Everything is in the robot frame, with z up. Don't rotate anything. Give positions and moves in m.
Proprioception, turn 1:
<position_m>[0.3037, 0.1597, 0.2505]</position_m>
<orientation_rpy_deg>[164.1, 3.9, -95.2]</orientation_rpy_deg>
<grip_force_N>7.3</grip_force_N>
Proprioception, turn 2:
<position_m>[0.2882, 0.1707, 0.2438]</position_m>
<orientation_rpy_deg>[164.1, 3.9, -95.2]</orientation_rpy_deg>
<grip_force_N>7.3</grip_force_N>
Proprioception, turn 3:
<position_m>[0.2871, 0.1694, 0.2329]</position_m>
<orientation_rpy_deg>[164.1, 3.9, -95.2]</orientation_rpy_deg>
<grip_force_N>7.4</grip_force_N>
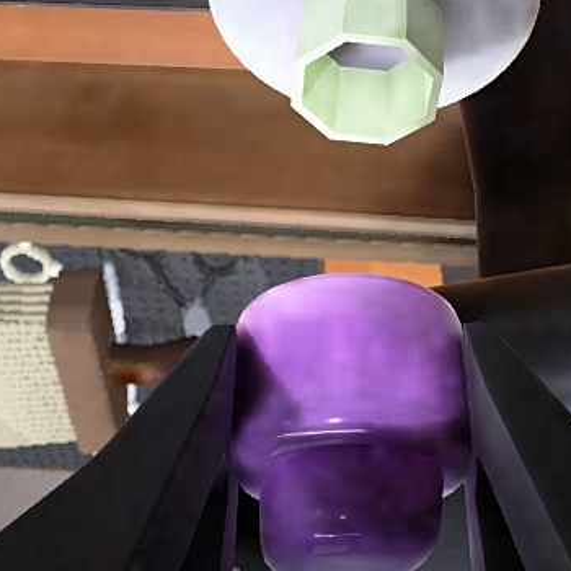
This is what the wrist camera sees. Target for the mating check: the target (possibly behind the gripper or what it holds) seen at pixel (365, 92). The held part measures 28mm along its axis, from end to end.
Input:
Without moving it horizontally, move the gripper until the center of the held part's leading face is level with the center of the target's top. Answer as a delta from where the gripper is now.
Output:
[0.0000, 0.0000, -0.0344]
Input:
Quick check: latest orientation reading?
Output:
[164.1, 3.9, -95.2]
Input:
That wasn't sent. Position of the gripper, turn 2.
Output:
[0.2882, 0.1707, 0.2438]
